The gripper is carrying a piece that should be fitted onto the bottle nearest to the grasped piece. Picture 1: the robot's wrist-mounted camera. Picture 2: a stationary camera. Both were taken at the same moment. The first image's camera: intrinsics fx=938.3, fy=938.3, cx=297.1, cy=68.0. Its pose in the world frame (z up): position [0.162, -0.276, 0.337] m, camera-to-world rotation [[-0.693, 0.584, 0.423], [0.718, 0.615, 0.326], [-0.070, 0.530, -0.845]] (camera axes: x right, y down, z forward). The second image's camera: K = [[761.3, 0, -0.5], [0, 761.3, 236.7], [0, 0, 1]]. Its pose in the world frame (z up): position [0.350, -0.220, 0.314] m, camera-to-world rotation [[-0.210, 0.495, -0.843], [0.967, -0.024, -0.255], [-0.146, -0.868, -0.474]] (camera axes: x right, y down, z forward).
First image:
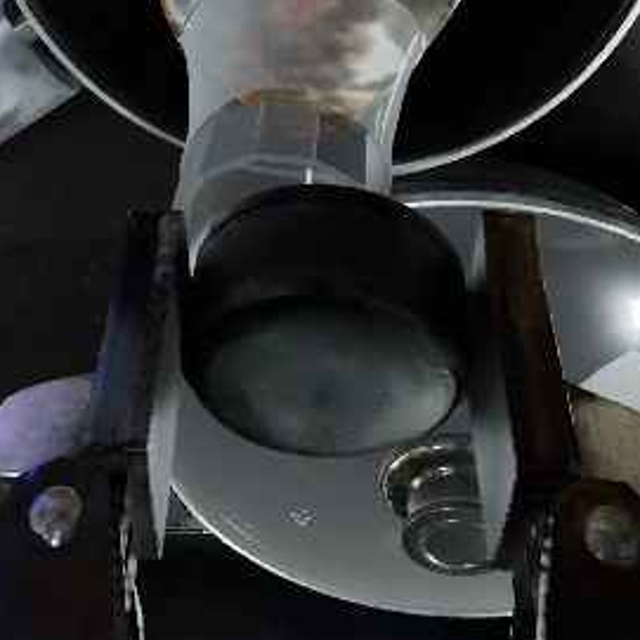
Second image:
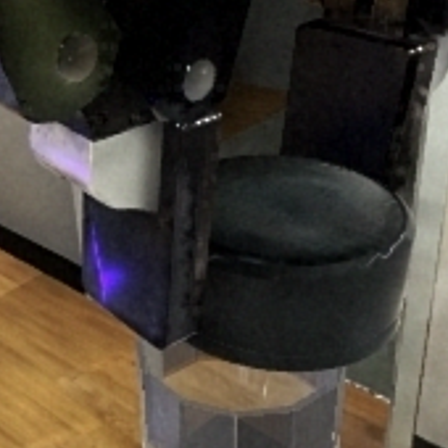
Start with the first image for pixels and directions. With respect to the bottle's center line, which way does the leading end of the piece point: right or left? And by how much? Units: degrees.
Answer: left, 1 degree

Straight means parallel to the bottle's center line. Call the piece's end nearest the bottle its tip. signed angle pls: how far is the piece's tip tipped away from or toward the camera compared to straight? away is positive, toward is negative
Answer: -4°

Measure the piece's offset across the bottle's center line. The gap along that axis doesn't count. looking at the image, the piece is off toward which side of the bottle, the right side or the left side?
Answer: the right side

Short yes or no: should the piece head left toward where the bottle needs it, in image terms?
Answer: Yes
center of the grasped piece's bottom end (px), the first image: (330, 272)
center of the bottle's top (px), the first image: (279, 242)
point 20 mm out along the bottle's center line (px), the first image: (266, 342)
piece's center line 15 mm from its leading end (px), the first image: (327, 356)
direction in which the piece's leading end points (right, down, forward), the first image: [0.06, -0.59, 0.81]
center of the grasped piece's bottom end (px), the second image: (270, 300)
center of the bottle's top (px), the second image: (236, 347)
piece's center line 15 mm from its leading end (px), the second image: (278, 225)
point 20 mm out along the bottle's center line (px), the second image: (236, 247)
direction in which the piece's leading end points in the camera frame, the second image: [0.10, 0.85, 0.52]
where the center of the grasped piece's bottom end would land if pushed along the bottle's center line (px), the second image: (269, 328)
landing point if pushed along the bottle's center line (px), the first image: (332, 244)

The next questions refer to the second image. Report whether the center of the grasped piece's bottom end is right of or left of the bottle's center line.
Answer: right

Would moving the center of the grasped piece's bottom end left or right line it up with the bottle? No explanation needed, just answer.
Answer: left
